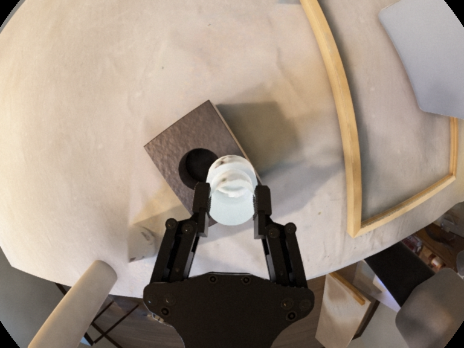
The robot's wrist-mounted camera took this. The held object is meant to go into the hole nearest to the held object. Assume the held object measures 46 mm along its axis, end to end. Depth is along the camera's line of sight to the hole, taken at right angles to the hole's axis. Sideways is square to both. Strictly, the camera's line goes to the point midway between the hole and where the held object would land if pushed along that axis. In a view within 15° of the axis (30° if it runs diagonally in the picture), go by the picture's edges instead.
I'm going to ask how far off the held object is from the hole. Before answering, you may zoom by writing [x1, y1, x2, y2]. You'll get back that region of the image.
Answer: [130, 70, 330, 270]
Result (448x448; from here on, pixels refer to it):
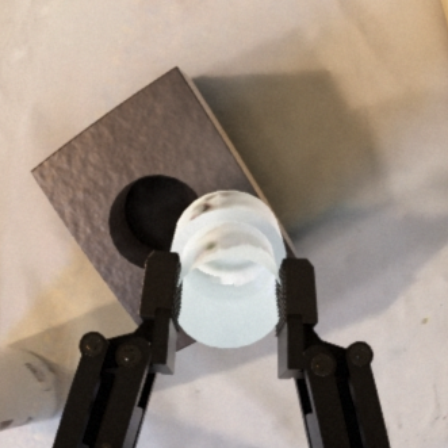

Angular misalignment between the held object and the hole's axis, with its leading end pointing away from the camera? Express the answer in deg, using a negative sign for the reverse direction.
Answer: -8

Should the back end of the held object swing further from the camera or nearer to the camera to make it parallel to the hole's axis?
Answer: Nearer

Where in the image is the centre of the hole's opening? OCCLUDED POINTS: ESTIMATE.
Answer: (156, 224)

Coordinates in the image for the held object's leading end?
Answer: (227, 237)

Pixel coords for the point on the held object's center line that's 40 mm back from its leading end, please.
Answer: (226, 296)

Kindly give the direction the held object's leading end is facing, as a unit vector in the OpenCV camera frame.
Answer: [0.00, -0.41, 0.91]

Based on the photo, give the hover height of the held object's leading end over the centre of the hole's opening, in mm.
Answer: 10.5 mm

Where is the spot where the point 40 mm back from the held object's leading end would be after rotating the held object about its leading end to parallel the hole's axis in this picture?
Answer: (225, 277)

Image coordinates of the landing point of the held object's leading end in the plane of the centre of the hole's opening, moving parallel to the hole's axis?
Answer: (227, 229)
